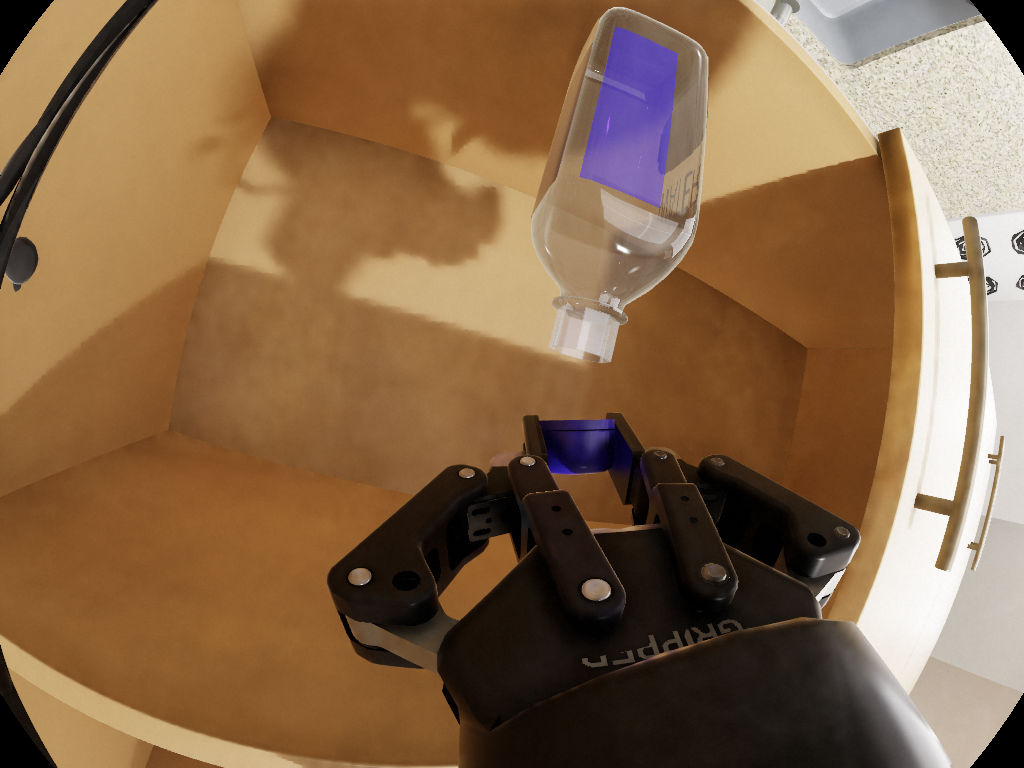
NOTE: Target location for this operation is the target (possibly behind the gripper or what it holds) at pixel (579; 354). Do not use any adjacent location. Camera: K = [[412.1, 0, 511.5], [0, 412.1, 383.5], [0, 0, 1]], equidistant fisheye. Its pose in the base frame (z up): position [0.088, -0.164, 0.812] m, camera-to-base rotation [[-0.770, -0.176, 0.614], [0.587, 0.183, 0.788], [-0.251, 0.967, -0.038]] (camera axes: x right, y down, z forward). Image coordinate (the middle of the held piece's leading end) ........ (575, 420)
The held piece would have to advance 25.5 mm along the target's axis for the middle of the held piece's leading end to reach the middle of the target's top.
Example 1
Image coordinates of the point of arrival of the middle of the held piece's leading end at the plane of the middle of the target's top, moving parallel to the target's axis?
(591, 357)
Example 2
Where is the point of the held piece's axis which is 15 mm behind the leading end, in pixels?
(575, 458)
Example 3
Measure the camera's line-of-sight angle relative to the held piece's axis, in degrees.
90
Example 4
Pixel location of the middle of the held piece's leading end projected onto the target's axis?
(563, 417)
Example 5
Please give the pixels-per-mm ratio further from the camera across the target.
0.4
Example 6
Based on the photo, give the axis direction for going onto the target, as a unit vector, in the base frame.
[0.00, 0.00, -1.00]
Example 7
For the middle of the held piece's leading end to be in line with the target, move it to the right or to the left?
left
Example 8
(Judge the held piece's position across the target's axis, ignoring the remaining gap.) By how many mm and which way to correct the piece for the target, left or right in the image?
4.9 mm left
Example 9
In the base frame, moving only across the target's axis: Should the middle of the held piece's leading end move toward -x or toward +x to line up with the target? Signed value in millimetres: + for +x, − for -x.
4.2
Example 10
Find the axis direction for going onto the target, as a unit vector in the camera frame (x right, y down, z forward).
[0.25, -0.97, 0.04]
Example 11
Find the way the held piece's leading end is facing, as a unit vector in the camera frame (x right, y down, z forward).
[-0.01, -1.00, 0.09]
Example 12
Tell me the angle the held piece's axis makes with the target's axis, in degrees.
15
